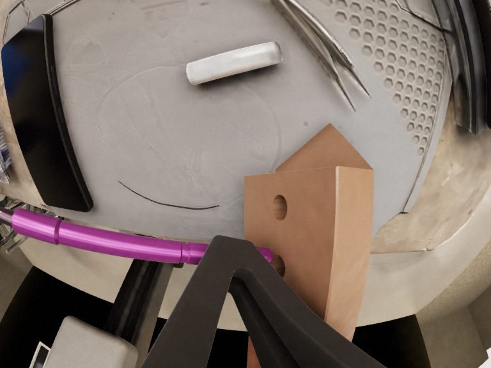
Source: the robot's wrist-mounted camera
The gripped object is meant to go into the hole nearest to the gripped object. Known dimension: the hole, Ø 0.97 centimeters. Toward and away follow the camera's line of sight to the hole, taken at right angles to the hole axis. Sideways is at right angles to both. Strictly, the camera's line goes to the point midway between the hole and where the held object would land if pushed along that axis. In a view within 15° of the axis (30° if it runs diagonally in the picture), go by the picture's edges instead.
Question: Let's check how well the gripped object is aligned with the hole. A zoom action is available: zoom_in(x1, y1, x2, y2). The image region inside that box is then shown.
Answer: zoom_in(240, 200, 340, 300)
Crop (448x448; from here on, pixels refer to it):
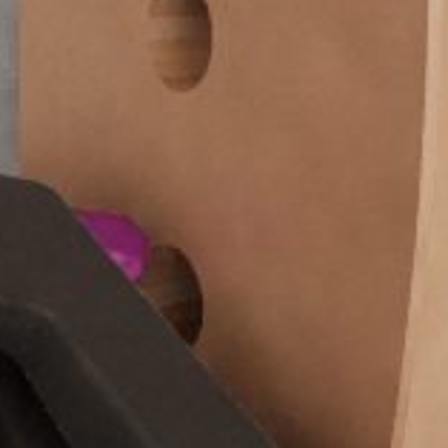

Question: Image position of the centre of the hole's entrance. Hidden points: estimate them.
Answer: (171, 297)

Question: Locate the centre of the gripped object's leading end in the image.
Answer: (133, 253)

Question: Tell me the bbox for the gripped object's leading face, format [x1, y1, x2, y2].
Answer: [111, 213, 156, 293]

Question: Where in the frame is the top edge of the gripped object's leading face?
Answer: (130, 213)

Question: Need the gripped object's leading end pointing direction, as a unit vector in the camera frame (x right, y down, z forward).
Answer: [0.89, 0.17, 0.42]

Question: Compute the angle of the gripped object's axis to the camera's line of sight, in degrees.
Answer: 57°

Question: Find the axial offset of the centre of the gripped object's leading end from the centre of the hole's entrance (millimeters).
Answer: 2.9 mm

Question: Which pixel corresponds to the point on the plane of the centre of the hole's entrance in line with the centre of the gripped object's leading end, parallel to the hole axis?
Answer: (161, 248)

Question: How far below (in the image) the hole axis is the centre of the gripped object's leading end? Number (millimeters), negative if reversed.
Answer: -4.5

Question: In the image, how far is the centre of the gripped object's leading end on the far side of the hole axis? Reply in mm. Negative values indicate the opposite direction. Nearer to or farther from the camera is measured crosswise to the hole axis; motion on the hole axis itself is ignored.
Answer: 0.1

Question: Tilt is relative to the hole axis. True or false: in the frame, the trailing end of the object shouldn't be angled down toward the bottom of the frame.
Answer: False

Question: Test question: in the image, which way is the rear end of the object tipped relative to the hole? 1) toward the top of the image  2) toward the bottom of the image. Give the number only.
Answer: 1
